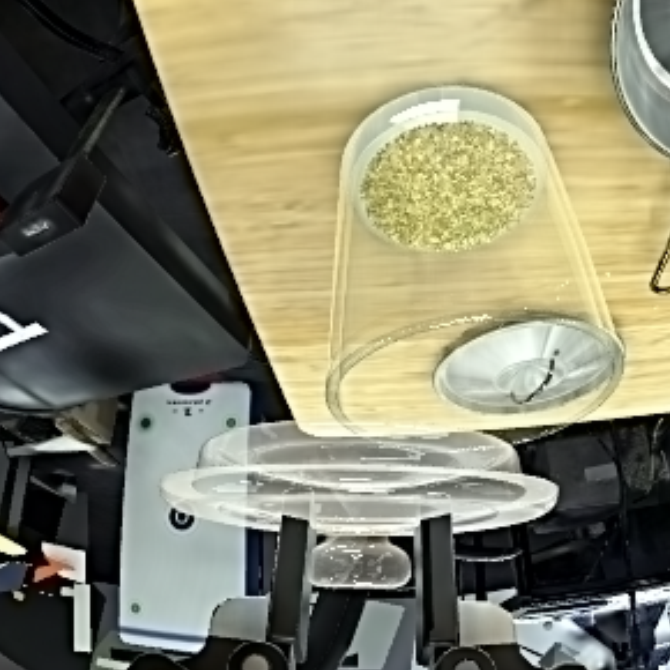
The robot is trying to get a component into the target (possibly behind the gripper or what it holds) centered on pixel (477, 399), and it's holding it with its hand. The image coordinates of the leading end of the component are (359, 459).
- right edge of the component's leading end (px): (516, 454)
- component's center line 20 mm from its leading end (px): (357, 541)
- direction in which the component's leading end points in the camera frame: [0.02, -0.88, 0.48]
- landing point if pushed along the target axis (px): (359, 377)
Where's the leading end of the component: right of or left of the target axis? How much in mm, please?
31.7 mm left
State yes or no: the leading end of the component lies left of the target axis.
yes
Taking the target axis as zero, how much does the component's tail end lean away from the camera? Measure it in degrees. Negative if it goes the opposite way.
8
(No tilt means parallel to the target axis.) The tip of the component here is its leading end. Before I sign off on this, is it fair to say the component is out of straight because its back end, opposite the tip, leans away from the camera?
Yes
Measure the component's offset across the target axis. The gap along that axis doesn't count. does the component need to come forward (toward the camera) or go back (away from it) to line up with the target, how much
back, 18.3 mm
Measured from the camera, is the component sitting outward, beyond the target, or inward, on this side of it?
Inward
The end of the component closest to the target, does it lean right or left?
It leans right.
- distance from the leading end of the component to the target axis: 36.6 mm
